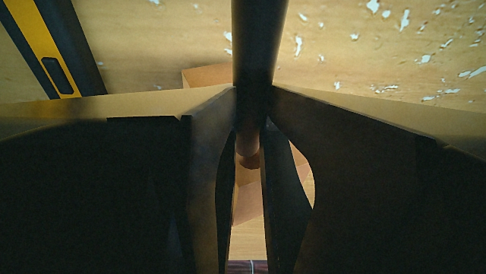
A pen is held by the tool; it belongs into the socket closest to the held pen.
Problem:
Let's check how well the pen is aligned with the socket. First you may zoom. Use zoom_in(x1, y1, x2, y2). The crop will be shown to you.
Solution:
zoom_in(180, 50, 320, 190)
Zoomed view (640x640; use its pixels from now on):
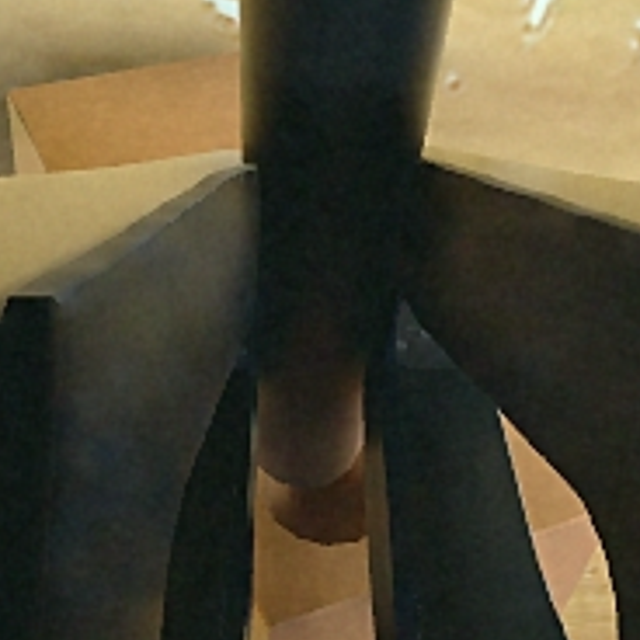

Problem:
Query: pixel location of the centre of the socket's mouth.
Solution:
(327, 490)

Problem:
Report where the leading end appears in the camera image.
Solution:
(304, 439)

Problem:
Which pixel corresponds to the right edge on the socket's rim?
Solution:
(392, 502)

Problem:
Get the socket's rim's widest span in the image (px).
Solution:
129 px

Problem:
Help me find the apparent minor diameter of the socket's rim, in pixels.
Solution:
103 px

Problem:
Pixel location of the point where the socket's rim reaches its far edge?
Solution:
(335, 440)

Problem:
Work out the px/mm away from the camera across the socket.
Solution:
8.1

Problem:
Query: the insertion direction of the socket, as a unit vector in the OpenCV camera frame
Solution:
[-0.09, 0.65, 0.75]

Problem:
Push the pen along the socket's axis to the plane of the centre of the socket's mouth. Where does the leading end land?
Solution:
(298, 473)

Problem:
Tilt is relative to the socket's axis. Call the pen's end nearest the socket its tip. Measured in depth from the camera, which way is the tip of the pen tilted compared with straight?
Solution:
Away from the camera

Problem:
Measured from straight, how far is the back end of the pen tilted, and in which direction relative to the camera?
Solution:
15.8°, toward the camera

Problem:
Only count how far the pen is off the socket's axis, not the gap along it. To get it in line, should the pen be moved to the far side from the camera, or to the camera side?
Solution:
To the camera side, 1.5 mm.

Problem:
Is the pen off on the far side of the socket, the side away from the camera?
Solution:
Yes

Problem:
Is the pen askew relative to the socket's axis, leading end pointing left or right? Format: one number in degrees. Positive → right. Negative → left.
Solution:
1.2

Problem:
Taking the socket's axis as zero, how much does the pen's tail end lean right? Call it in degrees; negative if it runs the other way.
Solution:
-1.2

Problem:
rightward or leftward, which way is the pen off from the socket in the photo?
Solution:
leftward

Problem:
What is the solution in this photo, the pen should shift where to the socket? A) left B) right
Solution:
B

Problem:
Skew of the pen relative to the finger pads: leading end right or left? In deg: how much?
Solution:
0.0 deg
